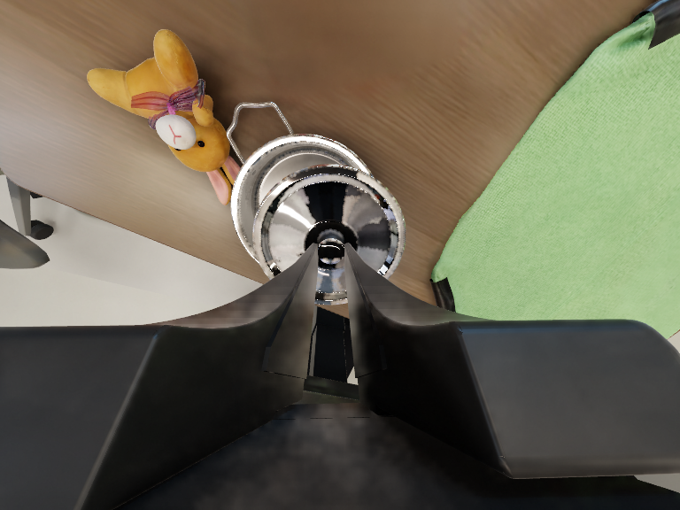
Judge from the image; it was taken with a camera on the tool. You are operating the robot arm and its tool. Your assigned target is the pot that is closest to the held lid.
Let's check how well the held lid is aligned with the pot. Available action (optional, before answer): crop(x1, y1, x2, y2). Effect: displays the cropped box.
crop(160, 40, 480, 360)
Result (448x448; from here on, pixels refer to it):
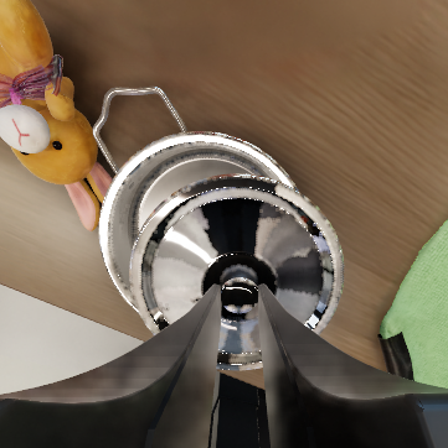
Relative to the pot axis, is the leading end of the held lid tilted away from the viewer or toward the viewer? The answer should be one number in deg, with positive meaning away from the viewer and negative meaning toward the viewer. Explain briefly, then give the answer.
If it were straight, the held lid would be seen about 21° from end-on
It's seen about 25° from end-on
Its rear end leans 25 - 21 = 4° away from the viewer, so its leading end points toward the viewer
Answer: -4
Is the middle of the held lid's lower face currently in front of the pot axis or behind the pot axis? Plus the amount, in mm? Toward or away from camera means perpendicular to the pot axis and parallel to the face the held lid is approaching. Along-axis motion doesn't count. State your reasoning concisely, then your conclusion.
Leading end at [239, 285], pot at [207, 250]
Gap along the axis ≈ 7.4 mm
Pushed straight on, it lands at [239, 280]
Its miss has a component of 24.3 px away from the viewer
Scale that way ≈ 1.98 px/mm
Offset = 24.3 / 1.98 = 12.3 mm
Answer: 12.3 mm behind
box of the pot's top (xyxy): [98, 131, 311, 340]
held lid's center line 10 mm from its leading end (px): [239, 294]
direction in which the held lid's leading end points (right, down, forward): [-0.06, -0.47, 0.88]
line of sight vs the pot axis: 16 degrees
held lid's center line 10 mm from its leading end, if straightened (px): [239, 293]
